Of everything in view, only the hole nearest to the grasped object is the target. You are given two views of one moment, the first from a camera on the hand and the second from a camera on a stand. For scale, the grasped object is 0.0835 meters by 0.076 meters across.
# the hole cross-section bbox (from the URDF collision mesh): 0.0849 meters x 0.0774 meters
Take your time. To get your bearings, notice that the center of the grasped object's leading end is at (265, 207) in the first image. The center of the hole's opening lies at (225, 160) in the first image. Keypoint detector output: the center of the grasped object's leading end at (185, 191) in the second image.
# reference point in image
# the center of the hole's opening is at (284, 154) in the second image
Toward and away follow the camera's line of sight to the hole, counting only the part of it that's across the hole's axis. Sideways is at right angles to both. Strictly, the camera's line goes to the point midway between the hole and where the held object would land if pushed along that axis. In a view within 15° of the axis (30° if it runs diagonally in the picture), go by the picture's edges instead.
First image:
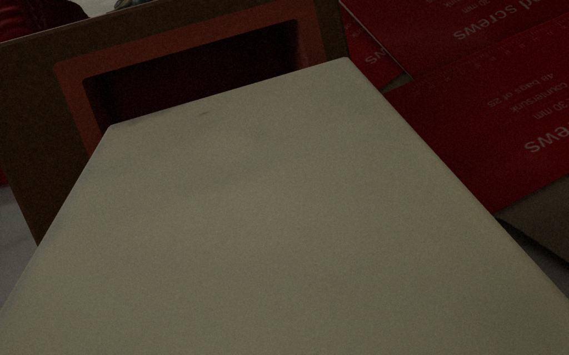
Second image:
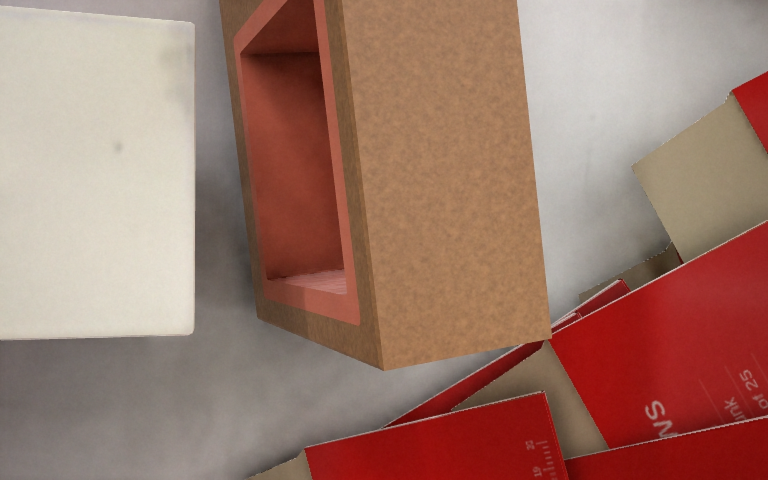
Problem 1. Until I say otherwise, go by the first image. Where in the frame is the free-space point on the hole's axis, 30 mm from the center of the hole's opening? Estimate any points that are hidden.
(235, 186)

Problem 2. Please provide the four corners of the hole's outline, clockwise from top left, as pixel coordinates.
(80, 79), (297, 17), (348, 228), (161, 290)

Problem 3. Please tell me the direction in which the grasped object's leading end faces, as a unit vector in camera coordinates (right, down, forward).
[-0.09, -0.40, 0.91]

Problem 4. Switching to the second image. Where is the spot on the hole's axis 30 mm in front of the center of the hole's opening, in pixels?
(179, 163)

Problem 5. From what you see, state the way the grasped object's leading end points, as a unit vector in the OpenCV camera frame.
[0.95, 0.01, 0.30]

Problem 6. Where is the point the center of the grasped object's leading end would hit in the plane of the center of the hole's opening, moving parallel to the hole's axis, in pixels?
(278, 182)

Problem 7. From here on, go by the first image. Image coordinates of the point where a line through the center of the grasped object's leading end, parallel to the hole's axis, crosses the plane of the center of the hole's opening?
(253, 181)

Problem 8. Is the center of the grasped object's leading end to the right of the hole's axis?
yes

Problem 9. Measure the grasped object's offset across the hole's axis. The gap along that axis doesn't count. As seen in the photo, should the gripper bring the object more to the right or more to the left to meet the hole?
It should bring it more to the left.

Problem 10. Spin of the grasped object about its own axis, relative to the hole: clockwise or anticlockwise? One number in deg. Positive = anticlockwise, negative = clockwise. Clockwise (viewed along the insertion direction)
1

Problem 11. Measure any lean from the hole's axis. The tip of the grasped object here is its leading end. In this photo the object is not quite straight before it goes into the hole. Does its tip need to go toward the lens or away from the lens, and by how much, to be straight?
Away from the lens, 4°

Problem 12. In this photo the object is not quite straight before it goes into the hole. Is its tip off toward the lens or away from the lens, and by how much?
Toward the lens, 4°

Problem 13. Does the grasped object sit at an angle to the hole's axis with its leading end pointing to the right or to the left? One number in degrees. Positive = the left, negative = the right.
-8

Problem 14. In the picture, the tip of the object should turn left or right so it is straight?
left

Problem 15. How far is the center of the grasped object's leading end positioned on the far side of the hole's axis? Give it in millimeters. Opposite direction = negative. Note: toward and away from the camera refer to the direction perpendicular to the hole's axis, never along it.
11.7

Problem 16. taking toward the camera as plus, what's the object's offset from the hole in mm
-11.7 mm

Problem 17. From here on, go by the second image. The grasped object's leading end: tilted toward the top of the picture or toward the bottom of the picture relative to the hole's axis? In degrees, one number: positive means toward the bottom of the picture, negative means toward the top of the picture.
7
